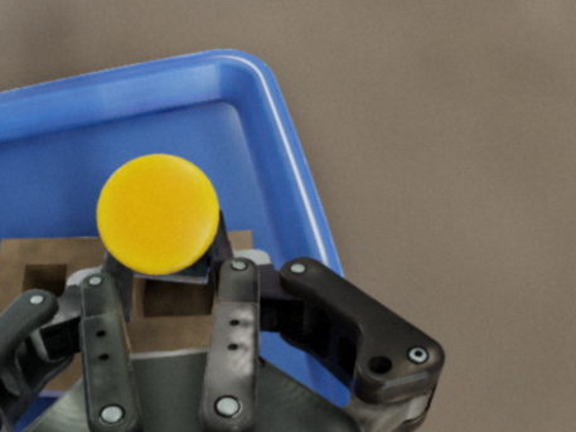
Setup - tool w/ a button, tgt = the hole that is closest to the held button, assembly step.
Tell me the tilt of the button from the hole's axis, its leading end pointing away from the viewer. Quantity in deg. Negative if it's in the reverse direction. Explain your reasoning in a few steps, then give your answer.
If it were straight, the button would be seen about 24° from end-on
It's seen about 10° from end-on
Its rear end leans 24 - 10 = 14° toward the viewer, so its leading end points away from the viewer
Answer: +14
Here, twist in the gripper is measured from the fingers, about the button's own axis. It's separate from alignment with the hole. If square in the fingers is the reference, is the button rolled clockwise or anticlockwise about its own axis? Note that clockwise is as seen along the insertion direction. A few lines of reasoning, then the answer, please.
Across its leading end, its midline runs from (137, 247) to (213, 254)
Square in the fingers, that would run from (136, 255) to (213, 246)
So it's rolled about 13° clockwise
Answer: Clockwise
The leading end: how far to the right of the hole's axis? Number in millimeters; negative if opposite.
+4.5
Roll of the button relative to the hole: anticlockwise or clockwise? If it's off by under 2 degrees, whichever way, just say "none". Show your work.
Across its leading end, its midline runs from (137, 247) to (213, 254)
Matched to the hole, that would run from (136, 251) to (213, 249)
So it's rolled about 7° clockwise
Answer: Clockwise
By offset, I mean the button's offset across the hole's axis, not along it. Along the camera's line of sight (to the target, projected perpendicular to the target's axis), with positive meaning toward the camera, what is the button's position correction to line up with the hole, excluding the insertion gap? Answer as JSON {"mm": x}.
{"mm": 4.9}
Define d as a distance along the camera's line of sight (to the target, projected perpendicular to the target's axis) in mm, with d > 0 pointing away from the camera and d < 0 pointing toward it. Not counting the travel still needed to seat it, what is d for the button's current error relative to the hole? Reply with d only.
4.9
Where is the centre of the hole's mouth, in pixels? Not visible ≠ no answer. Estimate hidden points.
(174, 283)
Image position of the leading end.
(174, 250)
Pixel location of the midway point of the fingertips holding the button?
(168, 235)
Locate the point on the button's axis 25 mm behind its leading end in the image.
(170, 241)
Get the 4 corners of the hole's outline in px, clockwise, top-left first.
(135, 254), (214, 251), (216, 314), (133, 317)
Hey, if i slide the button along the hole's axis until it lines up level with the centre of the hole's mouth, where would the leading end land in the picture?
(180, 272)
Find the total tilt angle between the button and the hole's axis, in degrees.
15
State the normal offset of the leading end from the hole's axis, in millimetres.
6.7
